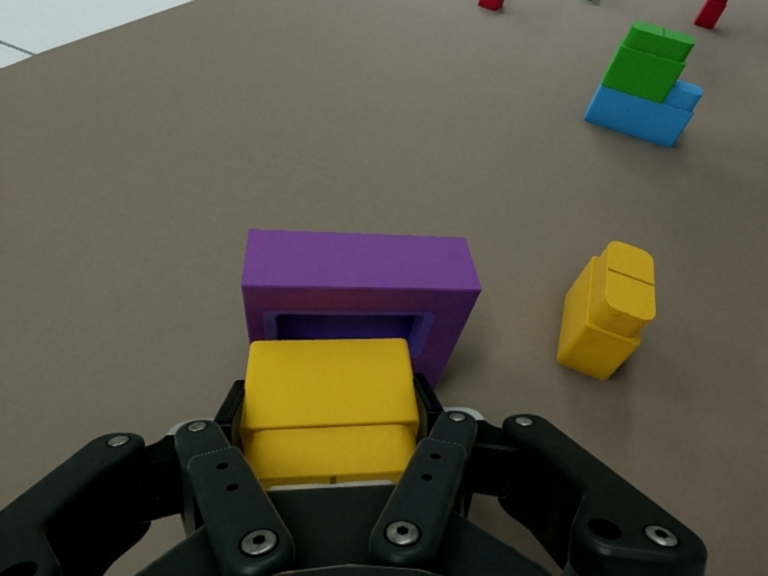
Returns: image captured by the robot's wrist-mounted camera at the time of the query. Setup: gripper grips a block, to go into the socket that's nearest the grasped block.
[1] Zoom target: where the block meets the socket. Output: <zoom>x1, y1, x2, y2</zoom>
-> <zoom>110, 186, 500, 576</zoom>
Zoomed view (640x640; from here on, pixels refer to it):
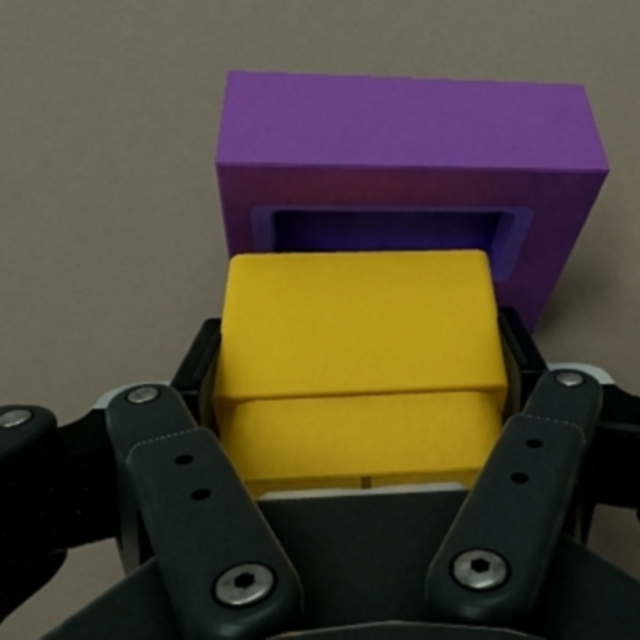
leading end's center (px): (361, 292)
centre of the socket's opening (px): (391, 246)
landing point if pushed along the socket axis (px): (360, 244)
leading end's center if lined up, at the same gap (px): (394, 294)
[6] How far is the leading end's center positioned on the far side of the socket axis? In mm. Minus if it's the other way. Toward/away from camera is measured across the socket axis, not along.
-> -1.9
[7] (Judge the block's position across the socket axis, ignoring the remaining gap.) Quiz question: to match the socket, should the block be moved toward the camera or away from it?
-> Away from it
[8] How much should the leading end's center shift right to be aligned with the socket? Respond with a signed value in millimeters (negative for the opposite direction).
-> +8.4
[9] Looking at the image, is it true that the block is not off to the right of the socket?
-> Yes
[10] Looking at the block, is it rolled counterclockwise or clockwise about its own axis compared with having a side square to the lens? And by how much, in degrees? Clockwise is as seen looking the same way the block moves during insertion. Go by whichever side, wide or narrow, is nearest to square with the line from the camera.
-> 1° clockwise
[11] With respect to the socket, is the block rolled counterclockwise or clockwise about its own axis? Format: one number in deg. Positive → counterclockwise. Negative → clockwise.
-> +2
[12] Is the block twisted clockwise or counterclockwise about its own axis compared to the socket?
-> counterclockwise
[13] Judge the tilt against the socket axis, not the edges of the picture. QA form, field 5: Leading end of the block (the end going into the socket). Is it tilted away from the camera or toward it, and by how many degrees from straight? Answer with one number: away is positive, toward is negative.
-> 9°
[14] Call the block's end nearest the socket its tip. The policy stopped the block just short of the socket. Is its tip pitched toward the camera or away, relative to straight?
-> Its tip is pitched away from the camera.
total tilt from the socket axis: 9°
